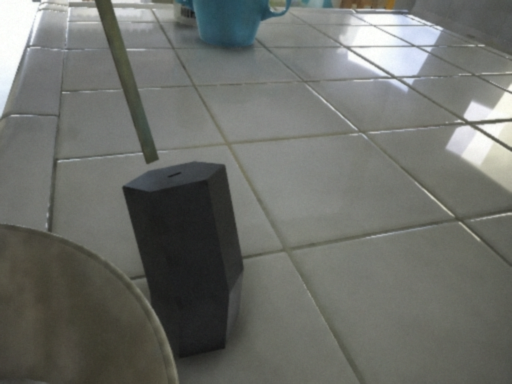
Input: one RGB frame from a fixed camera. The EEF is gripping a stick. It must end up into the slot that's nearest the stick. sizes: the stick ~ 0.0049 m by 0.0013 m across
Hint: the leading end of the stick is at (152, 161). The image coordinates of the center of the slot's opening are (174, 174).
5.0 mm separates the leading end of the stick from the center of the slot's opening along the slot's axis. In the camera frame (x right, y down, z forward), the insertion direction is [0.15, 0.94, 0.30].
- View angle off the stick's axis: 75°
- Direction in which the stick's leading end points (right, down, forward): [0.19, 0.91, 0.38]
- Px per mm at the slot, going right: 2.9
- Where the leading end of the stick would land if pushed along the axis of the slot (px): (156, 175)

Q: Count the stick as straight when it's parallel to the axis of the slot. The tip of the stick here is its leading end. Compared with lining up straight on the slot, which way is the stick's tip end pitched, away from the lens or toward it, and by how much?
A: Away from the lens, 4°

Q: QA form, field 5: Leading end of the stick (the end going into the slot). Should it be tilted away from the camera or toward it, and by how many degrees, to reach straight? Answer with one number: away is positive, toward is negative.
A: -4°

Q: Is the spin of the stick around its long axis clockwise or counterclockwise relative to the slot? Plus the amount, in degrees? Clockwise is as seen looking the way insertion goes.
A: Can't tell exactly from this view: probably between 23° clockwise and 10° counterclockwise. A closer look or another angle would help.

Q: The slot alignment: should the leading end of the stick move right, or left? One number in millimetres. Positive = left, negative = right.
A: -6.3

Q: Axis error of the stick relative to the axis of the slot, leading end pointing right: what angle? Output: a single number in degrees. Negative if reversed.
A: 4

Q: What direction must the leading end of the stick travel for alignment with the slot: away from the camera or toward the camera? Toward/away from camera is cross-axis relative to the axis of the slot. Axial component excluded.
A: Toward

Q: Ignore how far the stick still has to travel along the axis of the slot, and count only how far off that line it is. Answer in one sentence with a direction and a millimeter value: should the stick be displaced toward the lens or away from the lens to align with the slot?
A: It should be displaced 5.5 mm toward the lens.
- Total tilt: 5°
